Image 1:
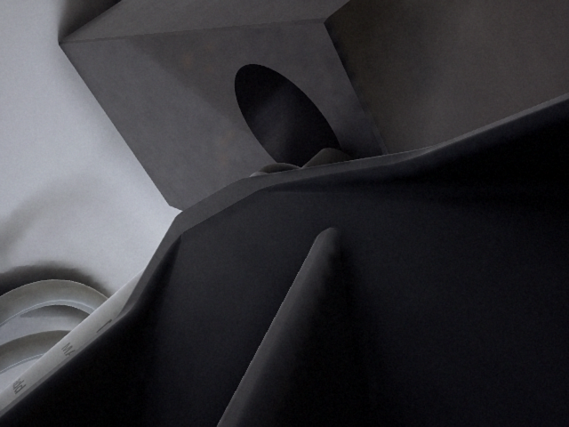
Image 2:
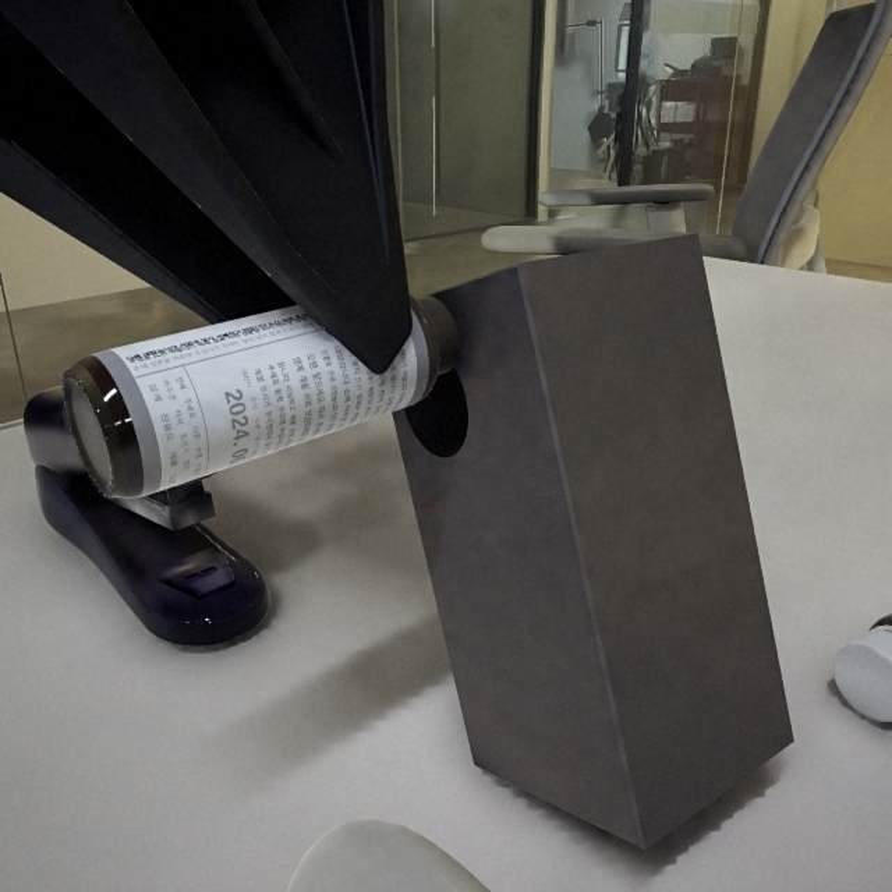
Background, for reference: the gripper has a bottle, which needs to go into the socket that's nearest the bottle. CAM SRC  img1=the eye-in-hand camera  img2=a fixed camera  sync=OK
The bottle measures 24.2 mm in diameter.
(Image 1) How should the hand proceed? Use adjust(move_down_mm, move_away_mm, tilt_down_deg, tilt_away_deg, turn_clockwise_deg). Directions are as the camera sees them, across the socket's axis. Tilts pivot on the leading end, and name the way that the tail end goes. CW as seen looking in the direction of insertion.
adjust(-14.1, 7.5, 0, -4, 0)
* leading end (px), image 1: (355, 189)
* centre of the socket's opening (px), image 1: (287, 130)
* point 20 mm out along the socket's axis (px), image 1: (197, 206)
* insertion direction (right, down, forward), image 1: [0.69, -0.63, 0.35]
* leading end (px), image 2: (433, 335)
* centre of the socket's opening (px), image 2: (432, 401)
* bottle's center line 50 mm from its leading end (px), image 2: (205, 400)
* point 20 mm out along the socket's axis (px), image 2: (352, 422)
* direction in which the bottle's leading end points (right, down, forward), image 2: [0.77, -0.30, 0.56]
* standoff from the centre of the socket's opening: 1.6 mm
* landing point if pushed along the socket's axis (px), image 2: (440, 333)
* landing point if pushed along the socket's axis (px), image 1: (362, 182)
